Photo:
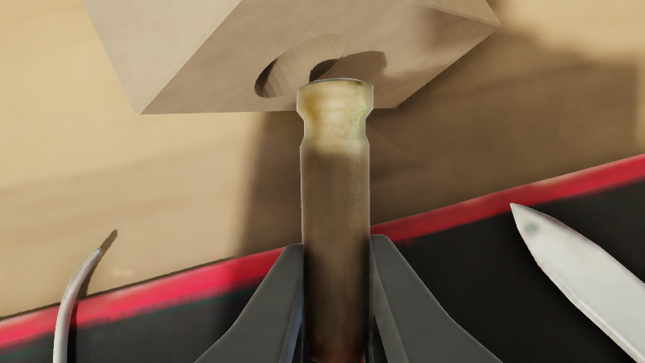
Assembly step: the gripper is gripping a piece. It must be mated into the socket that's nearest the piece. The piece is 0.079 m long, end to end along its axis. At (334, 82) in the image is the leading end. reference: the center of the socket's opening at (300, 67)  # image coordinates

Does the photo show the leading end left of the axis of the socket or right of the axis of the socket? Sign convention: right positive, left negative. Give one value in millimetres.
4
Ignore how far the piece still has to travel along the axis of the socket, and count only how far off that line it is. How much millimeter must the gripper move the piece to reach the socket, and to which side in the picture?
4 mm to the left
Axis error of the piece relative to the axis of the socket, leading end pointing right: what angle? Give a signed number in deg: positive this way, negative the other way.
26
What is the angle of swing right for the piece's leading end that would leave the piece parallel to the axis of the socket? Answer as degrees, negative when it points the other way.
-26
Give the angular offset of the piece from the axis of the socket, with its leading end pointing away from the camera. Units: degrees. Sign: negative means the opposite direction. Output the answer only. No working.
-8
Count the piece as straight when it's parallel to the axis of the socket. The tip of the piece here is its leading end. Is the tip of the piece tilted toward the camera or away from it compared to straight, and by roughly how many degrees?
Toward the camera, 8°
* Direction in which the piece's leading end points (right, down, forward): [-0.04, -1.00, 0.04]
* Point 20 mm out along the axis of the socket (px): (349, 155)
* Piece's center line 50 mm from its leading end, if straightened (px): (468, 320)
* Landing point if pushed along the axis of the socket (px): (320, 57)
